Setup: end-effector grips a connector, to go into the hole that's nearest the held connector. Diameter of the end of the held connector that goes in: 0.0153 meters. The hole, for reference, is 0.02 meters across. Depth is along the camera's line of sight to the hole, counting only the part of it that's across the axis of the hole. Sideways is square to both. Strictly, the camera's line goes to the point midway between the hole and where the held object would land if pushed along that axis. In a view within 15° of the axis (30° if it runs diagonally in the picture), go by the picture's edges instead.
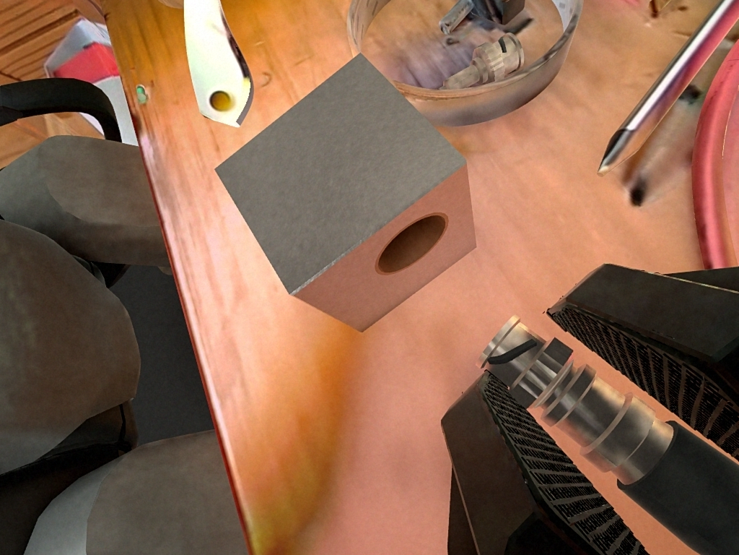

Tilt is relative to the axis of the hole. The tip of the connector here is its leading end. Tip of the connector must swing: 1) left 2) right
2

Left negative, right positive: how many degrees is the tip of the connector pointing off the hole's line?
-14°

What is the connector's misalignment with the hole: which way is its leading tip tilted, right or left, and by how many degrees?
Left, 14 degrees

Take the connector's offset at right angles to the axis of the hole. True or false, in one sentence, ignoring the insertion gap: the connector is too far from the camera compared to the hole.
False, it is not too far from the camera.
